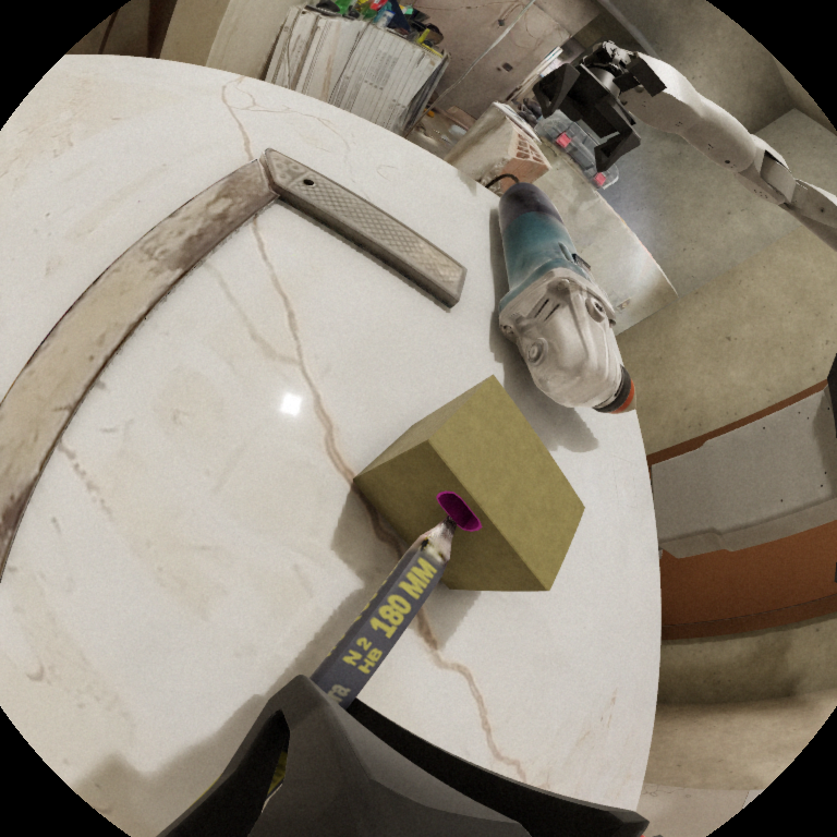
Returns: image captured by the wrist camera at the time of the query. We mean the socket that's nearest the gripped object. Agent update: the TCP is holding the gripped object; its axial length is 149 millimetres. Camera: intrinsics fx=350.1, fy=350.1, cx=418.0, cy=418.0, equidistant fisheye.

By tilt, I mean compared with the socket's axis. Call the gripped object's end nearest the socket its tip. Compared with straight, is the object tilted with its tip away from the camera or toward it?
It's tilted with its tip toward the camera.
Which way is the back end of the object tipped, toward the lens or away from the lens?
Away from the lens
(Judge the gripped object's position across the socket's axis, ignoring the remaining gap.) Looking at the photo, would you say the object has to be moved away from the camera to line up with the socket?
No
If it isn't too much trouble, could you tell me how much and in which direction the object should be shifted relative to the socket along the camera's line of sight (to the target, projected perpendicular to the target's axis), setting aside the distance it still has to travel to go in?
4 mm toward the camera
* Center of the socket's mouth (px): [458, 512]
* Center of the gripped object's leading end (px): [452, 519]
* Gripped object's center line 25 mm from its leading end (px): [412, 579]
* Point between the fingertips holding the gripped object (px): [313, 700]
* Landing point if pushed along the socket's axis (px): [454, 516]
